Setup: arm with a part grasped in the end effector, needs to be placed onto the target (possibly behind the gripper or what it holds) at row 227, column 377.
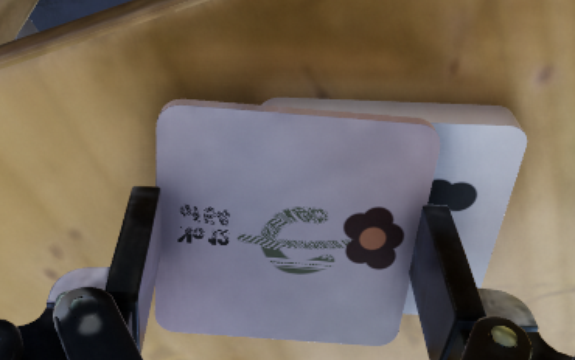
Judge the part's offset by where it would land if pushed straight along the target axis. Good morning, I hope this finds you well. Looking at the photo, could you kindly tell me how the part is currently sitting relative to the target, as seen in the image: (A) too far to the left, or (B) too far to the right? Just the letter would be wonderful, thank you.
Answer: A
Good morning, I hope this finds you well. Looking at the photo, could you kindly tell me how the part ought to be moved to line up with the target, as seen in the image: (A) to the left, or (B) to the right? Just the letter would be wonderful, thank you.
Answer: B
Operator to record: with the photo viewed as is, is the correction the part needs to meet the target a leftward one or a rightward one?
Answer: Rightward
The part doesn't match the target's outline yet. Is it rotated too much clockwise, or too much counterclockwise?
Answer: It's rotated too much clockwise.
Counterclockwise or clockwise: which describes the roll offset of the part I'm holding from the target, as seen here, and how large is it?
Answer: Clockwise, 2°.
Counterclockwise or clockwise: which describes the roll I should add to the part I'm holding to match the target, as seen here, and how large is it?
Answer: Counterclockwise, 2°.
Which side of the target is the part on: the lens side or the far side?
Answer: the lens side
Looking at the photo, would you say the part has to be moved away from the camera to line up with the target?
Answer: Yes
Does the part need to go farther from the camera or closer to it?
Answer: Farther from the camera, by 9.7 mm.
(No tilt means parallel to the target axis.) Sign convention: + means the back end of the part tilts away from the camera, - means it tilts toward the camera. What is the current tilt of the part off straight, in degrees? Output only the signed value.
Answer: -8
